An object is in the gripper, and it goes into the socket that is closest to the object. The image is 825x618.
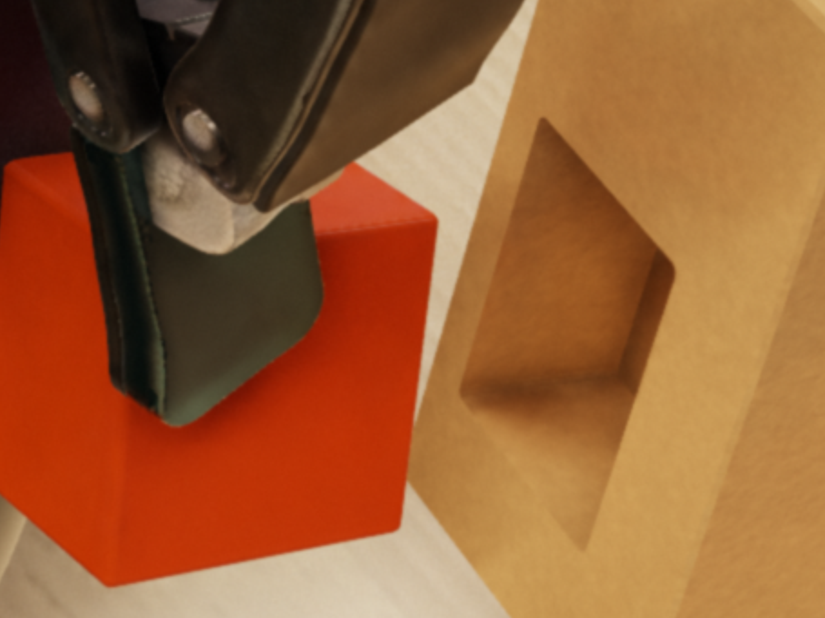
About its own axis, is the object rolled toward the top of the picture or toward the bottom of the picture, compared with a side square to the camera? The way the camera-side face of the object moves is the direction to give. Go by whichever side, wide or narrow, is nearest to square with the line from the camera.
Down
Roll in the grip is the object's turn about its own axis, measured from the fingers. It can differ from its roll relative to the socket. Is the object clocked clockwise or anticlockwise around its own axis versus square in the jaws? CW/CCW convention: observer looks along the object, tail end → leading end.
Anticlockwise
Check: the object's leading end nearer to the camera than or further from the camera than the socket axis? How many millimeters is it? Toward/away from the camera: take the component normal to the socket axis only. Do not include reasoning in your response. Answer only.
6.8 mm further
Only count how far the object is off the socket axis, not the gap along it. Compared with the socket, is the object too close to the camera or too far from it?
Too far
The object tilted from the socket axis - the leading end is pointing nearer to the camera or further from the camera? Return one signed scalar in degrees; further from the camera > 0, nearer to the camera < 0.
3
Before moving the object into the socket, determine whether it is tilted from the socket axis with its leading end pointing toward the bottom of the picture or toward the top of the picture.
Up
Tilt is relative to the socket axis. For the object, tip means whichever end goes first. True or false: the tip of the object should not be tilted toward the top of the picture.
True
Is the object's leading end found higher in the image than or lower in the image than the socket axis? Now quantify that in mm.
3.5 mm higher
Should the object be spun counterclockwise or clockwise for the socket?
Clockwise
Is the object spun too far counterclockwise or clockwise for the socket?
Counterclockwise
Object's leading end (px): [351, 326]
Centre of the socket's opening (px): [562, 335]
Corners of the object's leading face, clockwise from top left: [300, 121], [444, 215], [404, 534], [266, 429]
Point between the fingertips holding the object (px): [122, 284]
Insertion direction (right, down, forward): [0.82, -0.10, 0.56]
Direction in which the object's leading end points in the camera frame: [0.78, -0.14, 0.60]
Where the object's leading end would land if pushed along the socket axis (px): [525, 307]
